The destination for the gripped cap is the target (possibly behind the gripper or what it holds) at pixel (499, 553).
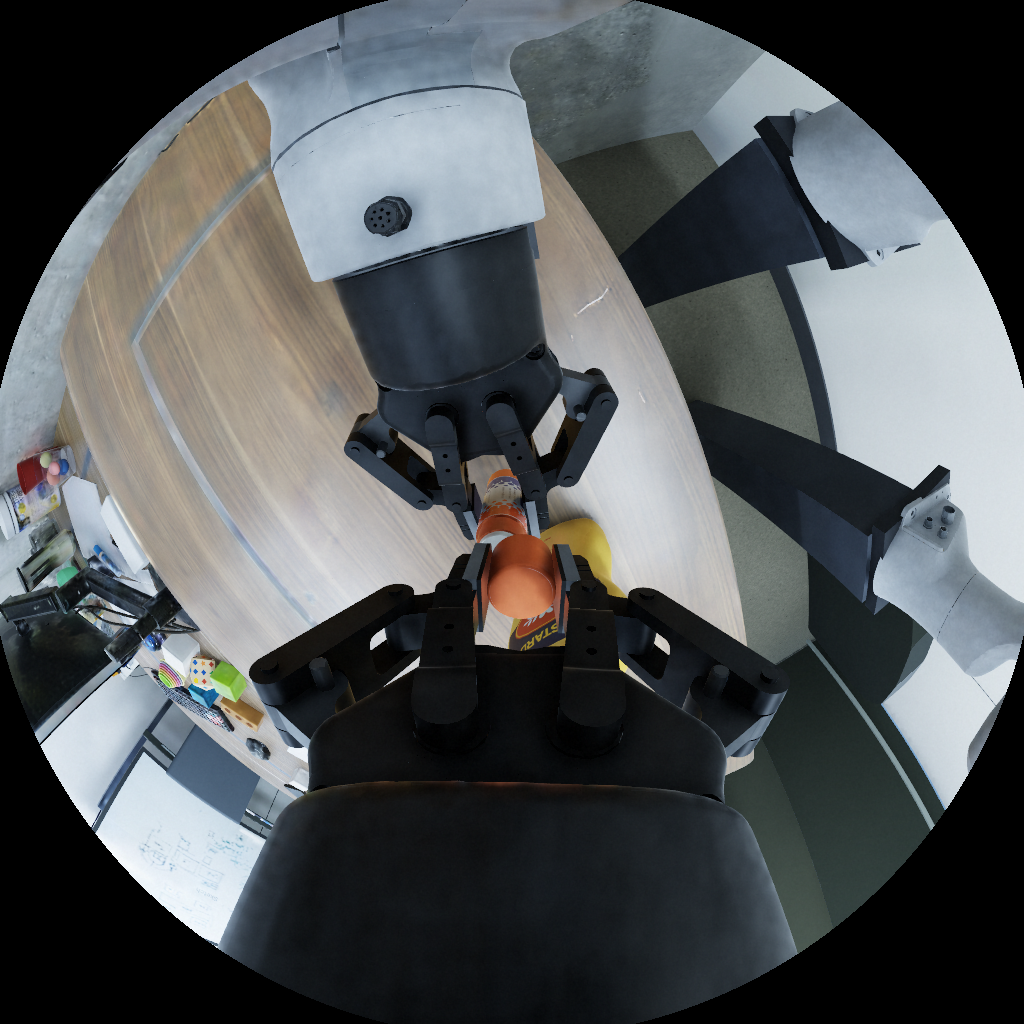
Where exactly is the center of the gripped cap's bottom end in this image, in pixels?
[521, 561]
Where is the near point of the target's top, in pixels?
[500, 533]
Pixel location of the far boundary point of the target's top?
[499, 573]
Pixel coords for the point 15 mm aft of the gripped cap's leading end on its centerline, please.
[521, 580]
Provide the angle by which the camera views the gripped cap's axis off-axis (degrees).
32
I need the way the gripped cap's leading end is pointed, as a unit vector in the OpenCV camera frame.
[0.03, -0.41, 0.91]
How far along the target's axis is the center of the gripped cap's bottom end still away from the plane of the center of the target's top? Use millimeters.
15.6 mm
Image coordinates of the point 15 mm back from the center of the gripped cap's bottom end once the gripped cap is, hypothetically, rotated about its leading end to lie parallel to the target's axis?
[521, 580]
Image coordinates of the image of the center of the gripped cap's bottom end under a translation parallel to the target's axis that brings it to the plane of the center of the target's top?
[521, 544]
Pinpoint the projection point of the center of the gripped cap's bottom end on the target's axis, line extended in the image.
[498, 571]
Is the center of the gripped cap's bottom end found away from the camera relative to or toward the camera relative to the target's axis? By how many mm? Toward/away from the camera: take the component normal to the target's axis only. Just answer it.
6.2 mm toward
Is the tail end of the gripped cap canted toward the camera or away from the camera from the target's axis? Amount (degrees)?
0°
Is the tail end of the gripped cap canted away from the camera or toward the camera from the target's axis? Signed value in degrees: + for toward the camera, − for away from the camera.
0
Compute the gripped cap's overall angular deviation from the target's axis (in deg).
0
